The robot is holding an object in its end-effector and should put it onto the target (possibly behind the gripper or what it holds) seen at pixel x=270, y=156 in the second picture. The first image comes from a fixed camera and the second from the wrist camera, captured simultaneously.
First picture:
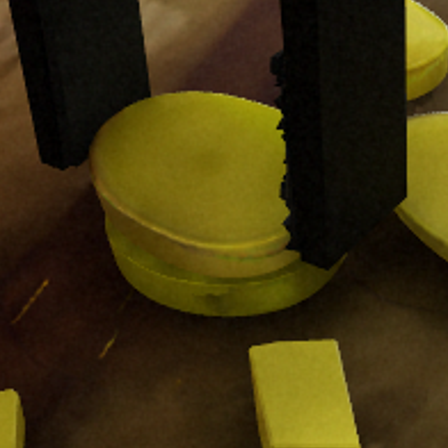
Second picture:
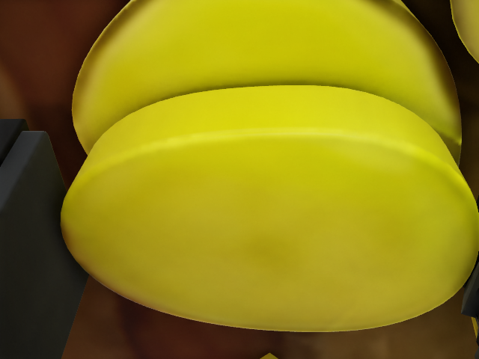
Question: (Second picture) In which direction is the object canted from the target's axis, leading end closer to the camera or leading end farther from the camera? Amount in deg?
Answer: closer, 4 degrees
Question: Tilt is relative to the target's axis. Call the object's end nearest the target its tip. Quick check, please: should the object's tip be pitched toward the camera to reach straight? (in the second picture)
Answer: No
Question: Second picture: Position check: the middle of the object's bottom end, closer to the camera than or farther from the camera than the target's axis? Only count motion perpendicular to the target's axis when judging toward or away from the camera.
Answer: farther
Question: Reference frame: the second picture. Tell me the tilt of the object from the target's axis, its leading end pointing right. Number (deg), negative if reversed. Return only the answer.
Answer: -1
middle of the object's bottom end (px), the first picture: [213, 200]
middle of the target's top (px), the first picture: [229, 198]
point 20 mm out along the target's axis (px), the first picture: [220, 121]
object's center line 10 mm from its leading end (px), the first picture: [206, 164]
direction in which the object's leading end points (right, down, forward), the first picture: [0.19, 0.68, 0.71]
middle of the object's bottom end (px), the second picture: [270, 196]
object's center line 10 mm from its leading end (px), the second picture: [270, 249]
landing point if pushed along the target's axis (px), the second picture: [270, 182]
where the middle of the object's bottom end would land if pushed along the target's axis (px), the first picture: [214, 211]
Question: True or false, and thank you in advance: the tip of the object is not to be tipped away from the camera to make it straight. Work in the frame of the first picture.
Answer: True
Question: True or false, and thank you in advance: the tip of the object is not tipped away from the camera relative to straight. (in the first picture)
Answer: False
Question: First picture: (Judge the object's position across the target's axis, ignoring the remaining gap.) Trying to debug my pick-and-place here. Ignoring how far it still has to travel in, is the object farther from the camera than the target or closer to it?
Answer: Closer
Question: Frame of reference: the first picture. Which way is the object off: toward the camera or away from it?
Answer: Toward the camera, 3.9 mm.
